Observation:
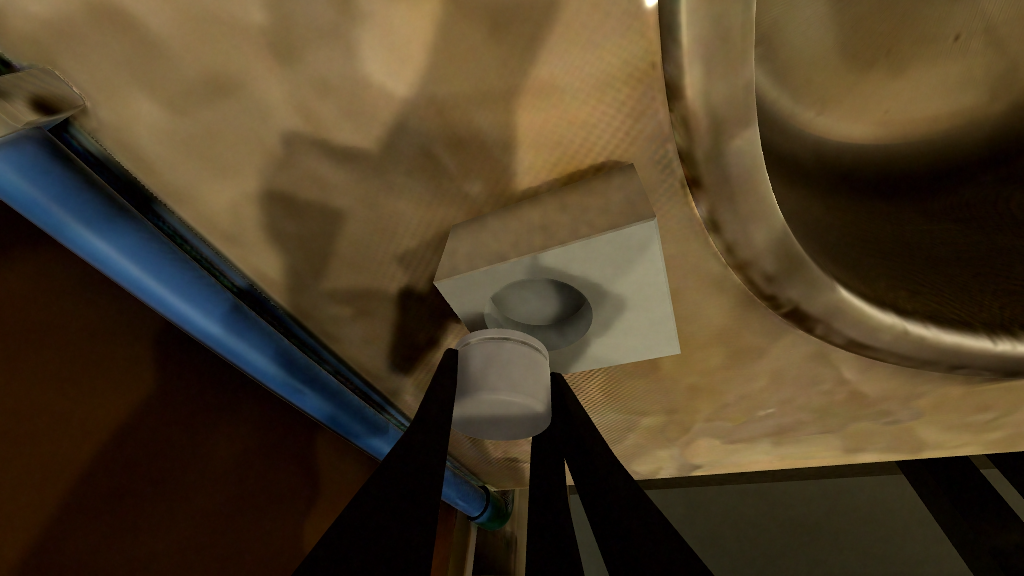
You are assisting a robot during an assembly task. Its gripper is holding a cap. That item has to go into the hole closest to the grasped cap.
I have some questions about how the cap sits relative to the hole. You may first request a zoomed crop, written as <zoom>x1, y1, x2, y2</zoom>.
<zoom>350, 170, 640, 460</zoom>
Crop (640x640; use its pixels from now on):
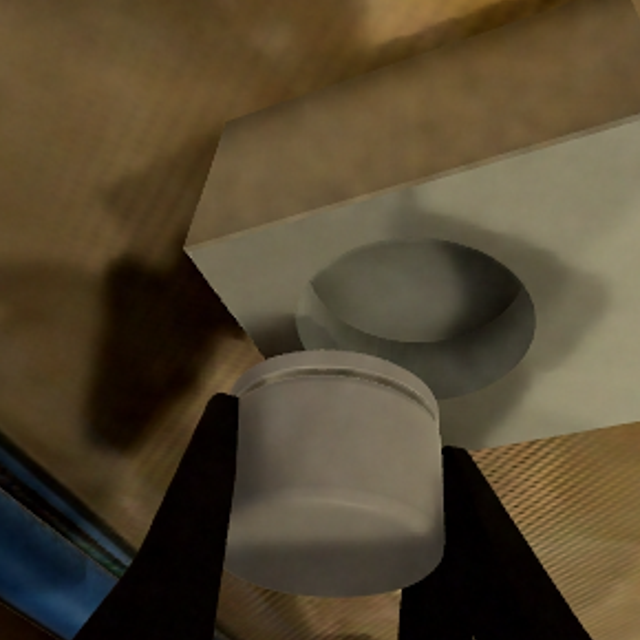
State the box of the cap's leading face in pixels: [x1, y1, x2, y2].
[227, 348, 438, 463]
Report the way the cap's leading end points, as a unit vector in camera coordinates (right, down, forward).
[0.04, -0.73, 0.68]
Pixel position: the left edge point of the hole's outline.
[295, 319]
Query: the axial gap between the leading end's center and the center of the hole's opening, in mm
11 mm
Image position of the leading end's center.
[332, 411]
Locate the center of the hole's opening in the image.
[414, 327]
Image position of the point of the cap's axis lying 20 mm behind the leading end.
[323, 545]
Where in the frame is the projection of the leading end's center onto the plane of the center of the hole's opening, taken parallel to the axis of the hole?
[338, 356]
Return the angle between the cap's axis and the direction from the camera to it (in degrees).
58.1°
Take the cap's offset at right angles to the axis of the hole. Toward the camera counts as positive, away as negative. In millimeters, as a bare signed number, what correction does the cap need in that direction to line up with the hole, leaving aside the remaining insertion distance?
8
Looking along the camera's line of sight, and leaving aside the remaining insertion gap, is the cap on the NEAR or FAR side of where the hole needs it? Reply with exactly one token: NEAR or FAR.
FAR
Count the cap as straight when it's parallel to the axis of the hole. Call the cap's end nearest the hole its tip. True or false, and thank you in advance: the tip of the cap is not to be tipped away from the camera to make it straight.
False
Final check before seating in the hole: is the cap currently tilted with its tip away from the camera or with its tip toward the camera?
It is tilted with its tip 4.7° toward the camera.
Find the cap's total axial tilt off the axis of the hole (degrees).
5.0°
